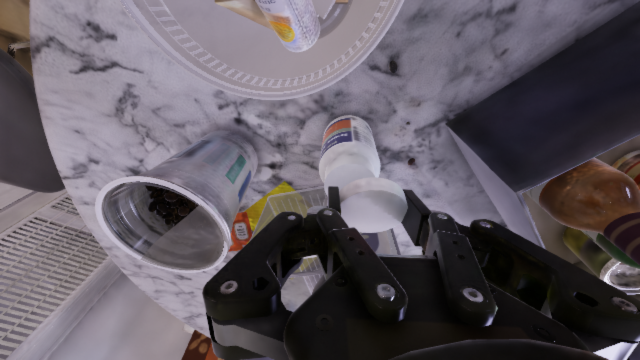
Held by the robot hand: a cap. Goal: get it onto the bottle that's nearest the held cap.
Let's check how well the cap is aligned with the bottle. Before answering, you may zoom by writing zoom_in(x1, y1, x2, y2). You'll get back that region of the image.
zoom_in(300, 90, 470, 260)
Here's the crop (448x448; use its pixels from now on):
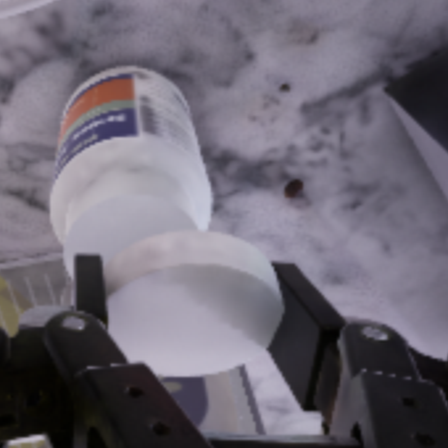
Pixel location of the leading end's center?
(183, 293)
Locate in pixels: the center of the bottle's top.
(132, 255)
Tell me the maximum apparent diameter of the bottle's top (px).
141
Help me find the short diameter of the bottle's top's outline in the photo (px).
114
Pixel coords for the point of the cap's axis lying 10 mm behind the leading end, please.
(187, 324)
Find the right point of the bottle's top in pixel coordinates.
(204, 247)
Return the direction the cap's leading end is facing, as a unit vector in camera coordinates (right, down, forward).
[0.05, -0.71, 0.70]
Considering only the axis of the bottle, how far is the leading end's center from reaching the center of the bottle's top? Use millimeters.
20.5 mm
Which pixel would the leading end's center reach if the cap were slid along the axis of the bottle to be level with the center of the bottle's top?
(176, 248)
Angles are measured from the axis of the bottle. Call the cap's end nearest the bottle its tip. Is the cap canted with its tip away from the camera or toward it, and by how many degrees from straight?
Tip toward the camera, 11.6°
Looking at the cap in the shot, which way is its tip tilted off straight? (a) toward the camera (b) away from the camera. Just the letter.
a
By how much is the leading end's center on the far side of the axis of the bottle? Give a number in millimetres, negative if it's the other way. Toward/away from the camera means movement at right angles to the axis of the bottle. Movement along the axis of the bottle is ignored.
-0.7
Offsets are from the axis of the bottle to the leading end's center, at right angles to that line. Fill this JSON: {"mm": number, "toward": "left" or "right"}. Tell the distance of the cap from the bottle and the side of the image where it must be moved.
{"mm": 12.6, "toward": "left"}
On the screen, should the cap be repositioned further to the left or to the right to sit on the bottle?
It should be repositioned further to the left.
